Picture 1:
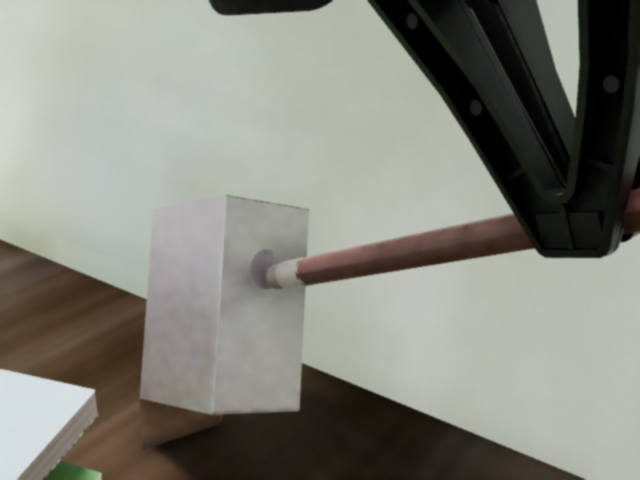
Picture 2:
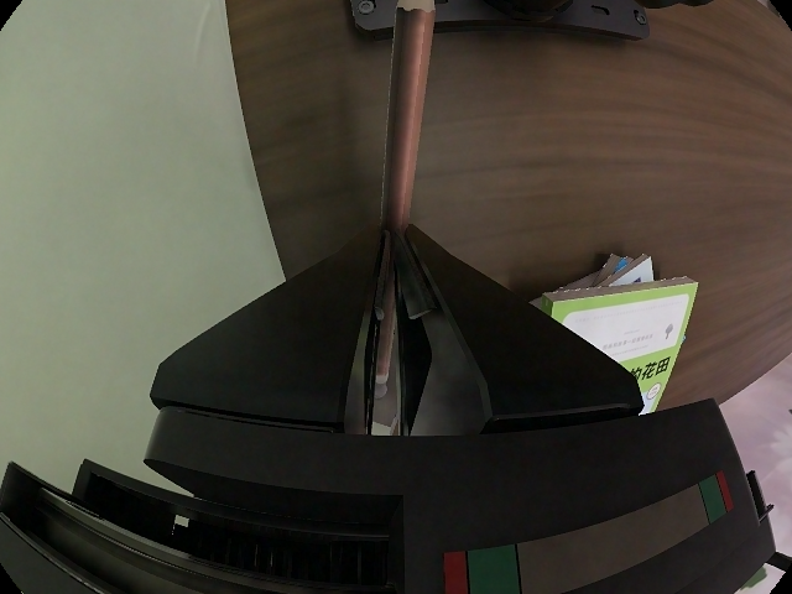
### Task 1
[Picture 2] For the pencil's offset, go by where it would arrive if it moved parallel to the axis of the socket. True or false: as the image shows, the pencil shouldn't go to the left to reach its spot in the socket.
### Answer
False
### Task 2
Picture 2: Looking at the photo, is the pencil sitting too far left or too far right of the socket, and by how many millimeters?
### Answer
Too far right, 1.6 mm
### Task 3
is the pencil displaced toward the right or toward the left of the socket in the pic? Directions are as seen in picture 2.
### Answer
toward the right
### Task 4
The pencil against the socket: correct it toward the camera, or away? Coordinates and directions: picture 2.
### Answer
toward the camera
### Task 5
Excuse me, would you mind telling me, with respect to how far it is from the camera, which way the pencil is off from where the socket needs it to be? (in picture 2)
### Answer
Too far from the camera
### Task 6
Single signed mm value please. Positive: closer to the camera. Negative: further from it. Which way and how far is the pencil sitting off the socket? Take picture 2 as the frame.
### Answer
-2.1
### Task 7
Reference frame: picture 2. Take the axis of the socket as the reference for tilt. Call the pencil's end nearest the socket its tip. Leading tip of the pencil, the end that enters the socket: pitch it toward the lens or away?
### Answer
Toward the lens
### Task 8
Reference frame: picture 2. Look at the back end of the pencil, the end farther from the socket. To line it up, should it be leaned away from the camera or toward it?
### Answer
Away
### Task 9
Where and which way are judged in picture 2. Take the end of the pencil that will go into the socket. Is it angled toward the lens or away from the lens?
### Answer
Away from the lens
